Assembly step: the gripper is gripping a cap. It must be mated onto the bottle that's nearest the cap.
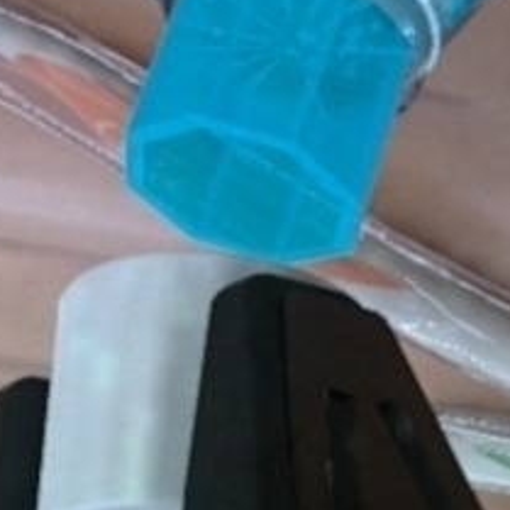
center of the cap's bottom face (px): (219, 321)
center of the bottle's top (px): (239, 193)
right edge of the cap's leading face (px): (373, 344)
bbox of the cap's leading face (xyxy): [59, 248, 377, 383]
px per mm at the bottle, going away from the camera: 7.2
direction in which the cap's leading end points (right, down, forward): [0.04, -0.92, 0.38]
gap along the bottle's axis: 0.0052 m
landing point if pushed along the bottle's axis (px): (240, 262)
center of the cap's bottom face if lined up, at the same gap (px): (217, 255)
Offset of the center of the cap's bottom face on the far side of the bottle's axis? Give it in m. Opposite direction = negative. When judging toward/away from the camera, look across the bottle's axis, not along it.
0.0094
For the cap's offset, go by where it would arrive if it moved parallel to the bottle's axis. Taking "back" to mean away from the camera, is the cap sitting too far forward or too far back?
too far back
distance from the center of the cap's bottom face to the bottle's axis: 0.0096 m
